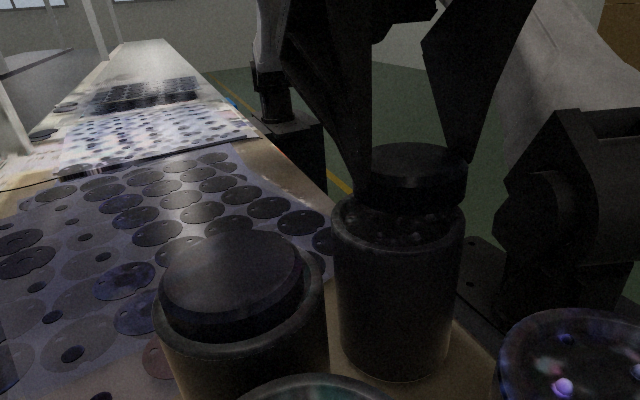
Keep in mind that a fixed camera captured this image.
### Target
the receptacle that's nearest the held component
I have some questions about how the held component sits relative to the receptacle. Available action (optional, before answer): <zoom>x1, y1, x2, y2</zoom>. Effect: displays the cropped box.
<zoom>310, 80, 530, 300</zoom>
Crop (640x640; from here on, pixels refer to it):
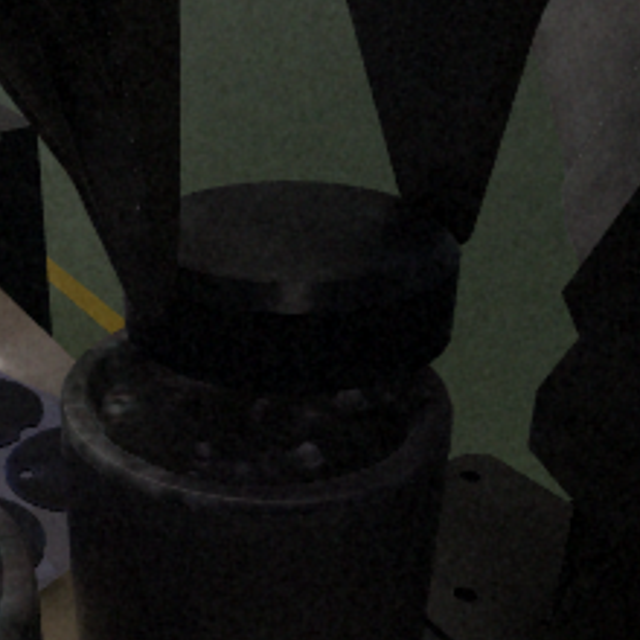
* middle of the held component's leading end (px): (282, 316)
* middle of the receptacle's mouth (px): (249, 386)
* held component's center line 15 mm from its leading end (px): (285, 240)
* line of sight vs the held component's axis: 65 degrees
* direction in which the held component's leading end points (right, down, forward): [0.07, 0.89, 0.45]
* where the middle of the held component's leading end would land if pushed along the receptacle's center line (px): (280, 378)
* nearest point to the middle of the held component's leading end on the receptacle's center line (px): (251, 324)

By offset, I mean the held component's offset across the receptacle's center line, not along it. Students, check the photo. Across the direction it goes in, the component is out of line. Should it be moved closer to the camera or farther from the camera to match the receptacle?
Closer

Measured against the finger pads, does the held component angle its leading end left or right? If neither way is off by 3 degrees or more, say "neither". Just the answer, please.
neither

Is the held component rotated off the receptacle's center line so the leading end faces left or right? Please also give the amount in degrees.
0 degrees

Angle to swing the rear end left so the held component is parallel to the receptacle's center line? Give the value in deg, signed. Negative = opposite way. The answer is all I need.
0
